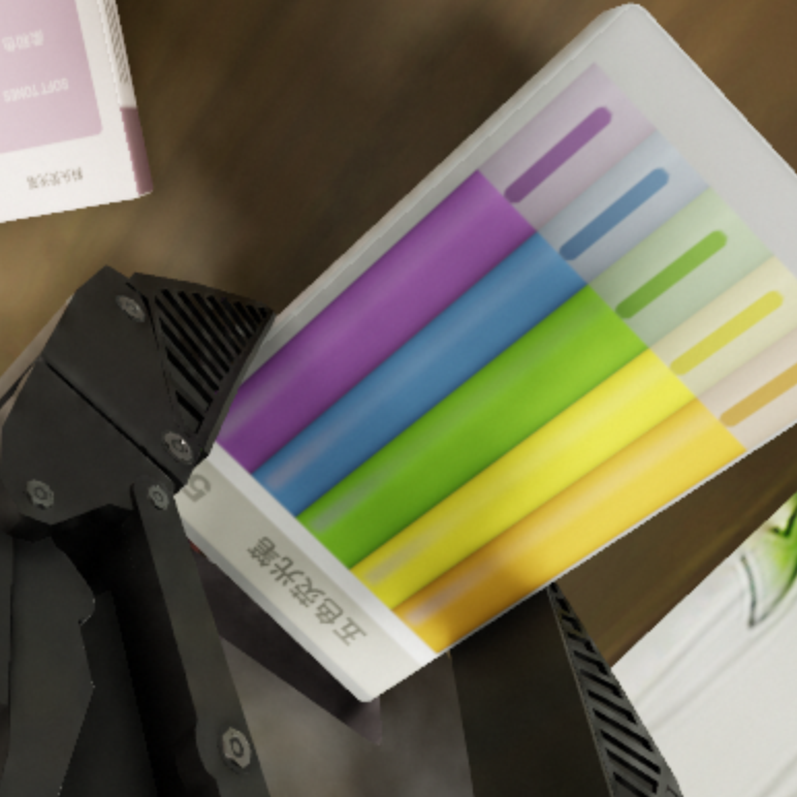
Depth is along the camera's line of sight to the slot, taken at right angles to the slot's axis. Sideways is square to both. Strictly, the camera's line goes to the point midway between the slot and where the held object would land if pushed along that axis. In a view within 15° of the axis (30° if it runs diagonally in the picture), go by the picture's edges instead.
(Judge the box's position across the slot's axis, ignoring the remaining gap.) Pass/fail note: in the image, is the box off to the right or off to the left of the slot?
Off to the left
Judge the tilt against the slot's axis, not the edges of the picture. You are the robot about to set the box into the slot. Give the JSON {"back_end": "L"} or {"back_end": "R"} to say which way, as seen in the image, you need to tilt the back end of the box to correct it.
{"back_end": "L"}
